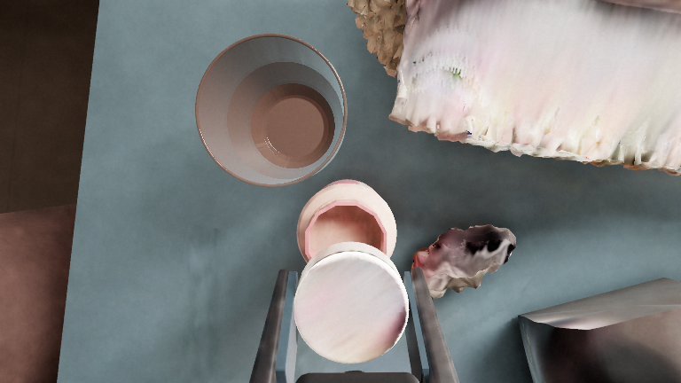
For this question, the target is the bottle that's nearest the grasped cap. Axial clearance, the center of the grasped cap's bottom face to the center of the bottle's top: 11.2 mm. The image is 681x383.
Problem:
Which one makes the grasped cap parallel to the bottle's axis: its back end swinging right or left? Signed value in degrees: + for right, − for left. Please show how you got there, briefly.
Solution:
Leading end at (350, 291)
10 mm back along its center line: (350, 301)
If it were straight, that would be at (350, 299)
The difference has a component of 0.6 px right
At about 2.68 px/mm, that's 0.6 / 2.68 = 0.2 mm
Its back end leans asin(0.2 / 10) = 1° that way, so its leading end points left
Answer: -1
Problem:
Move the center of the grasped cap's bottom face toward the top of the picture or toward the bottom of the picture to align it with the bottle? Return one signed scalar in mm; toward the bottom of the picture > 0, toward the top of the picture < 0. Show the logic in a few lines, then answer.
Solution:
Leading end at (350, 291), bottle at (346, 242)
Gap along the axis ≈ 11.2 mm
Pushed straight on, it lands at (350, 283)
Its miss has a component of 41.0 px toward the bottom of the picture
Scale that way ≈ 2.35 px/mm
Offset = 41.0 / 2.35 = 17.4 mm
Answer: -17.4
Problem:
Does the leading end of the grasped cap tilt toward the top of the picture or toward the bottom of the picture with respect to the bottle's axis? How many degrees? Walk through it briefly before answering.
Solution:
Leading end at (350, 291)
10 mm back along its center line: (350, 301)
If it were straight, that would be at (350, 299)
The difference has a component of 1.8 px toward the bottom of the picture
At about 2.64 px/mm, that's 1.8 / 2.64 = 0.7 mm
Its back end leans asin(0.7 / 10) = 4° that way, so its leading end points toward the top of the picture
Answer: 4° up
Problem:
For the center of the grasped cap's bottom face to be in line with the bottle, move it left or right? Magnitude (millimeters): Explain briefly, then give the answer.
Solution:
Leading end at (350, 291), bottle at (346, 242)
Gap along the axis ≈ 11.2 mm
Pushed straight on, it lands at (350, 283)
Its miss has a component of 4.2 px right
Scale that way ≈ 2.38 px/mm
Offset = 4.2 / 2.38 = 1.8 mm
Answer: 1.8 mm left
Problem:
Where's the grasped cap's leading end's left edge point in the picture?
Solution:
(298, 291)
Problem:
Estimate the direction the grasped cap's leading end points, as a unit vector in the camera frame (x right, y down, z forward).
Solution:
[0.00, -0.13, 0.99]
